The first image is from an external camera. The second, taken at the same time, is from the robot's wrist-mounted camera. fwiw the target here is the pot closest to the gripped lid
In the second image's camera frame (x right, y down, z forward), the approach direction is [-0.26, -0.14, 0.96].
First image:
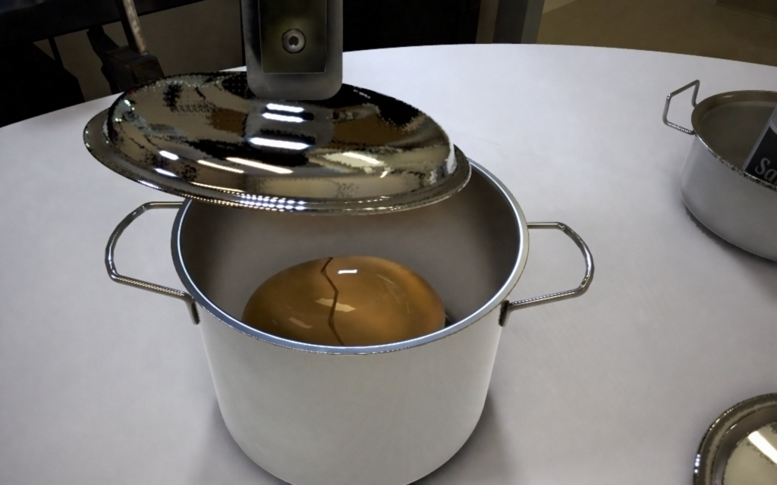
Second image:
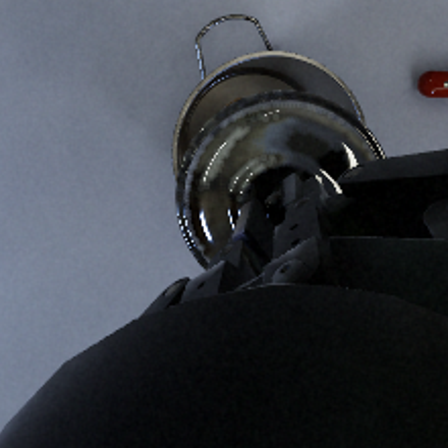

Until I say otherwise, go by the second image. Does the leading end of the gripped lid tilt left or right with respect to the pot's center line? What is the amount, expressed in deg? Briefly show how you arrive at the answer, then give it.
Leading end at (284, 200)
10 mm back along its center line: (283, 206)
If it were straight, that would be at (290, 206)
The difference has a component of 6.3 px left
At about 2.36 px/mm, that's 6.3 / 2.36 = 2.7 mm
Its rear end leans asin(2.7 / 10) = 16° that way, so its leading end points right
So: right, 16°
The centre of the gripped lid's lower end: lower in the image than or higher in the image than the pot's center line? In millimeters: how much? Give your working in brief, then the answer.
Leading end at (284, 200), pot at (276, 153)
Gap along the axis ≈ 19.1 mm
Pushed straight on, it lands at (276, 192)
Its miss has a component of 38.2 px down in the image
Scale that way ≈ 2.08 px/mm
Offset = 38.2 / 2.08 = 18.4 mm
So: lower, 18.4 mm
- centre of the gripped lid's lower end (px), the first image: (288, 139)
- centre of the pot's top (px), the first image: (352, 217)
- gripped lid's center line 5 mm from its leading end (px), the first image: (290, 120)
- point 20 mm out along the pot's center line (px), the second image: (285, 159)
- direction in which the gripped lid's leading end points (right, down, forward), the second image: [0.01, -0.14, 0.99]
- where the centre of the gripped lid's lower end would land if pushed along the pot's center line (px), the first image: (293, 199)
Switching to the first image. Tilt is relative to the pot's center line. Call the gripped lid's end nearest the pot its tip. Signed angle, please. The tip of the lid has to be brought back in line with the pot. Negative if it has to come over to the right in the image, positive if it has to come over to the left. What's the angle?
-8°
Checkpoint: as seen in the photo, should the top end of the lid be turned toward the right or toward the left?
left
